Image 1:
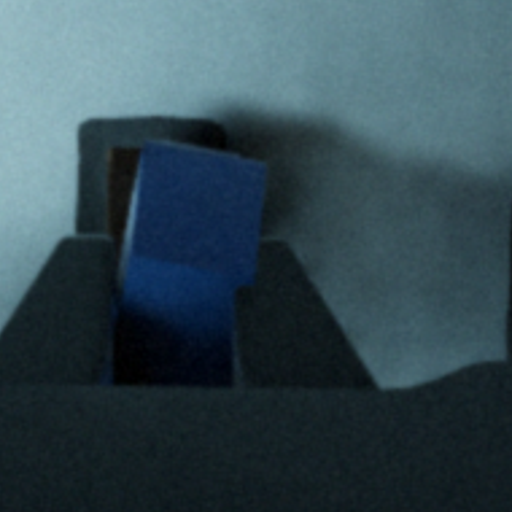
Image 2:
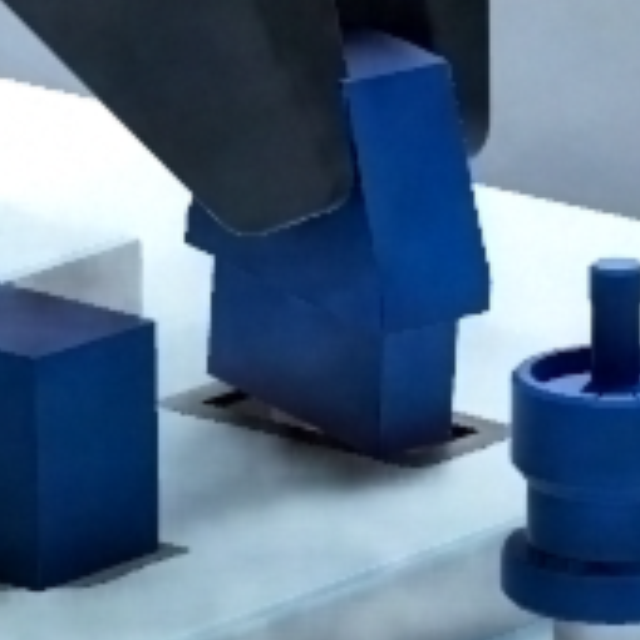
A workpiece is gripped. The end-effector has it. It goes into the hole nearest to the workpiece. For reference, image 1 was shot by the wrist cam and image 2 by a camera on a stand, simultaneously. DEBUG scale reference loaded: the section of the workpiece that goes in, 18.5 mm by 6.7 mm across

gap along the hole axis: 1.4 mm

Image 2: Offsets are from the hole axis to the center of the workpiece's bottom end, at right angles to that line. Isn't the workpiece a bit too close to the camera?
Yes

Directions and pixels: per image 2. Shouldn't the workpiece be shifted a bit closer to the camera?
No
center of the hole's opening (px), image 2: (340, 416)

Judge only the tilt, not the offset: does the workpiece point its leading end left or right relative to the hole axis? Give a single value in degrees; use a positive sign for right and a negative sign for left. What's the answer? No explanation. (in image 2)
-3

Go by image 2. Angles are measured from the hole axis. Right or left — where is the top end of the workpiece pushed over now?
It is pushed over to the right.
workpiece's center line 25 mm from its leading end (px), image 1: (179, 330)
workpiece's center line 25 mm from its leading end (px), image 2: (349, 63)
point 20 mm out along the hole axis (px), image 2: (339, 136)
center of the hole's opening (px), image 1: (150, 259)
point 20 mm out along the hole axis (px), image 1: (142, 341)
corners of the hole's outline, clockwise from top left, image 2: (197, 402), (267, 378), (484, 430), (414, 455)
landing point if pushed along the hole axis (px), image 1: (179, 249)
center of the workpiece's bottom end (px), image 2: (327, 407)
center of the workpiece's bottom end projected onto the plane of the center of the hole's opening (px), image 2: (327, 426)

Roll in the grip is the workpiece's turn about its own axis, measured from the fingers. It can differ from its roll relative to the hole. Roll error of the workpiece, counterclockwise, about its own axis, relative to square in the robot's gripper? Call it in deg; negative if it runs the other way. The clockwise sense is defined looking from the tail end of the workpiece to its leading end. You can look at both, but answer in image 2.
-11

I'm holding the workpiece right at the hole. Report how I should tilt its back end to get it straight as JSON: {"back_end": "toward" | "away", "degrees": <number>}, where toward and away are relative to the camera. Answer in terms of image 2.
{"back_end": "away", "degrees": 4}

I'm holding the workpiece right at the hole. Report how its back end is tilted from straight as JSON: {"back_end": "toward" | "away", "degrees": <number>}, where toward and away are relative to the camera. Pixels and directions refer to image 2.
{"back_end": "toward", "degrees": 4}
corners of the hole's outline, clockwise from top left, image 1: (105, 146), (196, 147), (193, 370), (105, 367)

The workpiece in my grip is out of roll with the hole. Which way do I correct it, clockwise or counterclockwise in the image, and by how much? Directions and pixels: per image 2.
Counterclockwise, by 11°.

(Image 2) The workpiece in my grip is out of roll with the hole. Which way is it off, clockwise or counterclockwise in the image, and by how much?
Clockwise, by 11°.
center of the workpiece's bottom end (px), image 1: (178, 254)

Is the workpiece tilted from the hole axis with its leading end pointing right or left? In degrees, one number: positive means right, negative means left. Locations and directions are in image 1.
-1
